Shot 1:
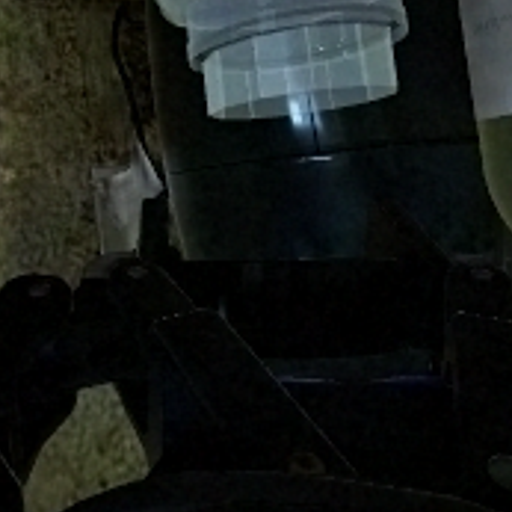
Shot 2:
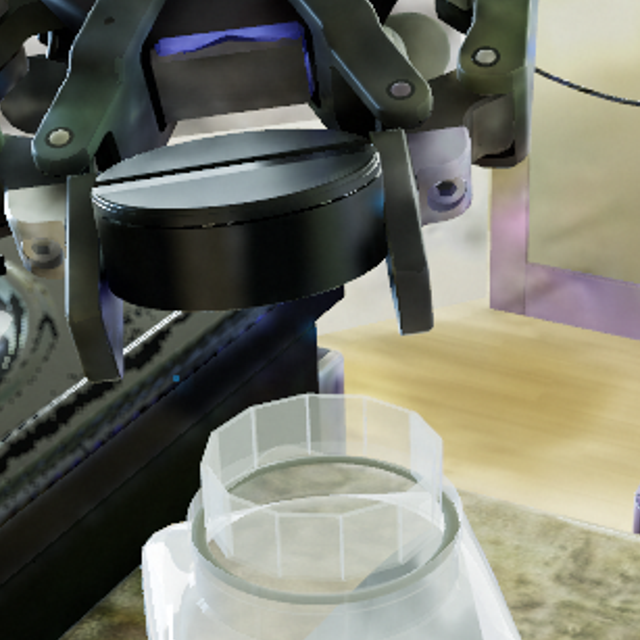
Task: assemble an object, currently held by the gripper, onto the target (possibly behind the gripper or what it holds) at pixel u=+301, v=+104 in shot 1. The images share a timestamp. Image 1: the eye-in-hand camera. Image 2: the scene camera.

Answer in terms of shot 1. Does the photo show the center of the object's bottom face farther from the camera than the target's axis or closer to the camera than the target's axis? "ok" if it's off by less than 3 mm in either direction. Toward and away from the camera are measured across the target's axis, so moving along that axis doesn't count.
Closer

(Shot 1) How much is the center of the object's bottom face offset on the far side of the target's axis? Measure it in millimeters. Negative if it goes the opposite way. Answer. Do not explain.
-10.3

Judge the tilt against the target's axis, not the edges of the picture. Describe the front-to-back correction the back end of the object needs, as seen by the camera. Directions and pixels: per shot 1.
Leaning away from the camera

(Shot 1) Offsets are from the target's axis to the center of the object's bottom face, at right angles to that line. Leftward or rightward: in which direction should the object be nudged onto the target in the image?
Rightward

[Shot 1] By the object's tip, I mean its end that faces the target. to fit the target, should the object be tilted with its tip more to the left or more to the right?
left

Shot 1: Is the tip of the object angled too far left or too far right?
Too far right
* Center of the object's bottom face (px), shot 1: [278, 261]
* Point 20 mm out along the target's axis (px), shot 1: [311, 179]
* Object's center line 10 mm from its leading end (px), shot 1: [281, 302]
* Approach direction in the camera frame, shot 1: [-0.11, -0.99, 0.08]
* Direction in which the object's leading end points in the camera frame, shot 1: [-0.01, -0.98, 0.20]
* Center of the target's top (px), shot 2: [322, 452]
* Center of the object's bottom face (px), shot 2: [250, 262]
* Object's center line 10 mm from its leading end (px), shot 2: [242, 213]
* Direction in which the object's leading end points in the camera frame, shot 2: [0.11, 0.92, 0.38]
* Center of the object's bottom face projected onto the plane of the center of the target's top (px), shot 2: [260, 435]
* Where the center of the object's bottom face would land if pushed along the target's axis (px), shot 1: [259, 105]
